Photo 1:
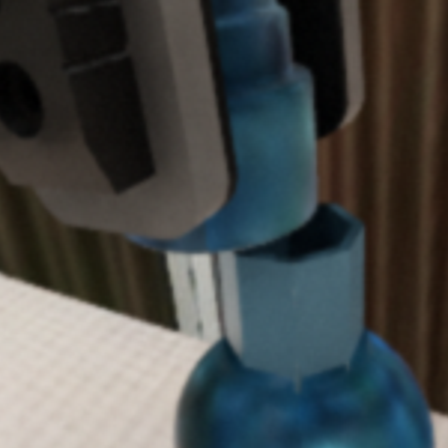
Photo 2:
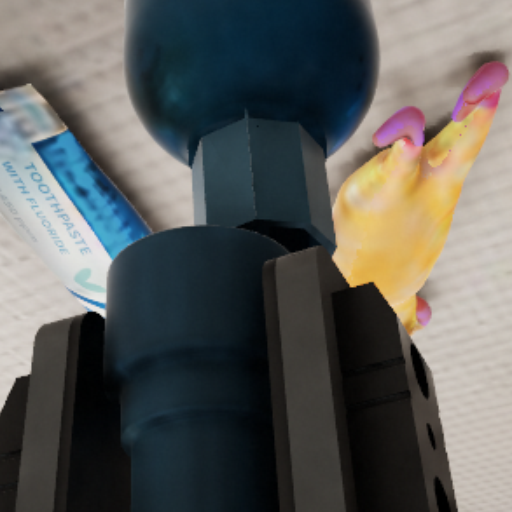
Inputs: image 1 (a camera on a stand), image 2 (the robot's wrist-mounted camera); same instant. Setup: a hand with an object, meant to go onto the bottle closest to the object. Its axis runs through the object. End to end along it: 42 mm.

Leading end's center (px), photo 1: (217, 212)
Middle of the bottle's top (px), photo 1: (288, 226)
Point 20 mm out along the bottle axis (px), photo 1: (279, 73)
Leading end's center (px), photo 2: (202, 273)
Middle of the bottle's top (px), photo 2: (265, 258)
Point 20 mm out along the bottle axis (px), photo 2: (276, 394)
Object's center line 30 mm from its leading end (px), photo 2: (216, 496)
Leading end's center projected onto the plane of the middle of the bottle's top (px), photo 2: (201, 248)
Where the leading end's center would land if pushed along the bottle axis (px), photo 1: (220, 239)
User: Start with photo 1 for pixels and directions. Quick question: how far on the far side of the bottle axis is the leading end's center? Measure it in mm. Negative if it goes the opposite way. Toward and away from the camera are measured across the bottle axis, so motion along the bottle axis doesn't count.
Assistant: -2.1
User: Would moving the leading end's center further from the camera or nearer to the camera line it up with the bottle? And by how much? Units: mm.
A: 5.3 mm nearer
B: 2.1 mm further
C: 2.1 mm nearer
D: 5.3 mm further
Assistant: B
